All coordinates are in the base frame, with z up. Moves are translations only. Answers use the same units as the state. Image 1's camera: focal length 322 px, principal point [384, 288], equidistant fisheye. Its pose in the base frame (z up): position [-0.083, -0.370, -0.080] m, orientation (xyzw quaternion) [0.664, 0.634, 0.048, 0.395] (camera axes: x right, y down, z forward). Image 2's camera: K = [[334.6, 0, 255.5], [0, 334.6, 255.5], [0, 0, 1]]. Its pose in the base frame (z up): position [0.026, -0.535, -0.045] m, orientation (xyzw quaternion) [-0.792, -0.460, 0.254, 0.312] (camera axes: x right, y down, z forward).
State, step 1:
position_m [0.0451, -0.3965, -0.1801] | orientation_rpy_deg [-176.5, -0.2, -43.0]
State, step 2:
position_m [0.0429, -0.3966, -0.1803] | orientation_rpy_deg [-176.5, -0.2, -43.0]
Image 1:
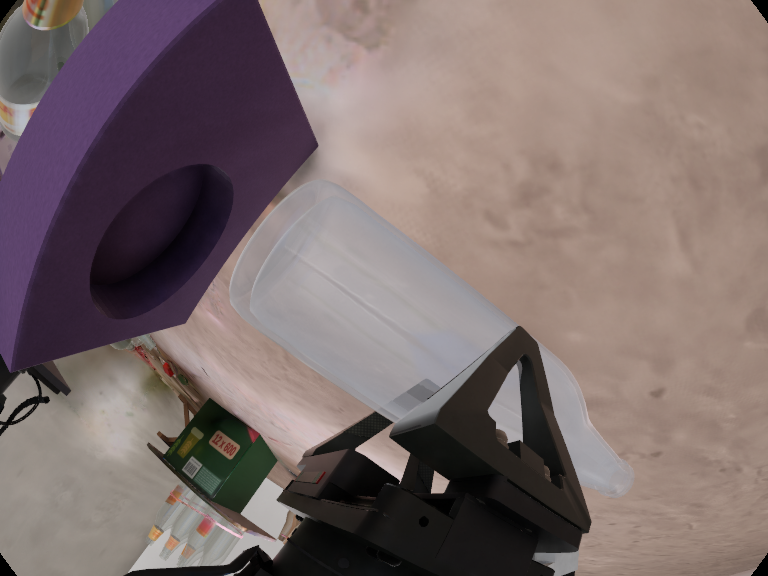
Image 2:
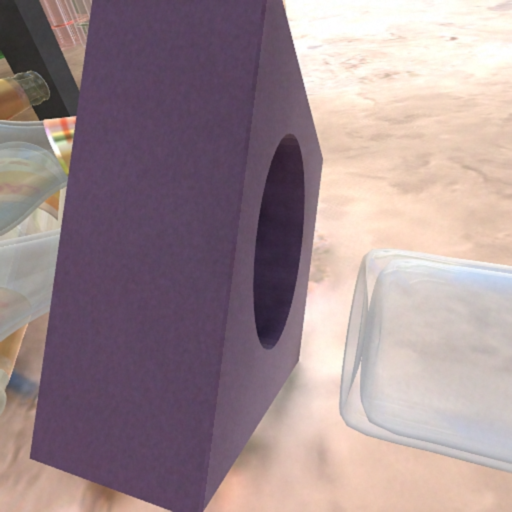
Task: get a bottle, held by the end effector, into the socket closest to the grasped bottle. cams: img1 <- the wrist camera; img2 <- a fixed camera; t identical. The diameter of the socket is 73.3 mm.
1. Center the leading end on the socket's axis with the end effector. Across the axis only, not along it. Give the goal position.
[0.0402, -0.3941, -0.1398]
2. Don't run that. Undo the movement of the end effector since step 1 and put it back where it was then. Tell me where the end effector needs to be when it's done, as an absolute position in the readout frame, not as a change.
[0.0451, -0.3965, -0.1801]
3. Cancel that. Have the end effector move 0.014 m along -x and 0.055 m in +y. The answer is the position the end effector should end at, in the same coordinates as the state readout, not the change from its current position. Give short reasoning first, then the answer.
Now at [0.0429, -0.3966, -0.1803]
Move by [-0.0140, 0.0550, 0.0000]
x: 0.0429 - 0.0140 = 0.0289
y: -0.3966 + 0.0550 = -0.3416
z: -0.1803 + 0.0000 = -0.1803
Answer: [0.0289, -0.3416, -0.1803]
